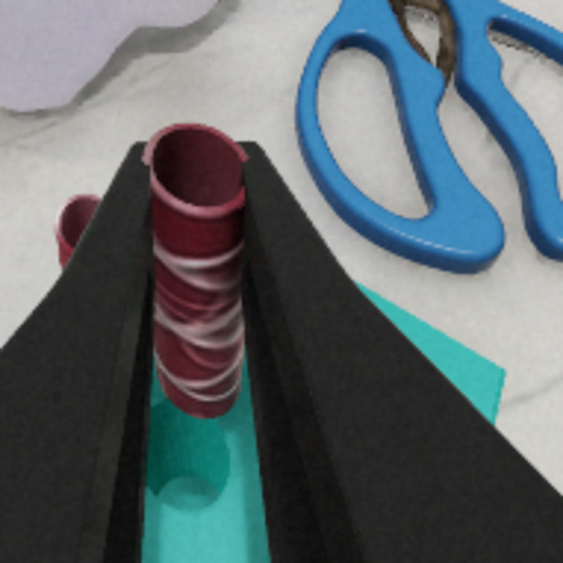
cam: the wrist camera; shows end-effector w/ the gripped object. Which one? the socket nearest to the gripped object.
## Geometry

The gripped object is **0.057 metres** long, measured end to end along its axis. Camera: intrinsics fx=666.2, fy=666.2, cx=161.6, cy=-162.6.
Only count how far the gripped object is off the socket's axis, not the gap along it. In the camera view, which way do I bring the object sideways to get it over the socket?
To the left

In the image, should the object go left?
Yes

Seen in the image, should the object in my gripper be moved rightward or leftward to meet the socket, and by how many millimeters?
Leftward, 4.6 mm

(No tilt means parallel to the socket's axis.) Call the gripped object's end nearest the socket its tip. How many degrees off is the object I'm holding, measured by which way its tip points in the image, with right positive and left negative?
-3°

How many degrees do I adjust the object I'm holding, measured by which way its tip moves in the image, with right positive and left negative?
3°

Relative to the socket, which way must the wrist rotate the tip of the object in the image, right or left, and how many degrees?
Right, 3 degrees

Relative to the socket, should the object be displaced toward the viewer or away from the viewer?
Toward the viewer

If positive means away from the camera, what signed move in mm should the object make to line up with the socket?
-6.8 mm

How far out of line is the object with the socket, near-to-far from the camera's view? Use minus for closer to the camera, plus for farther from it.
+6.8 mm
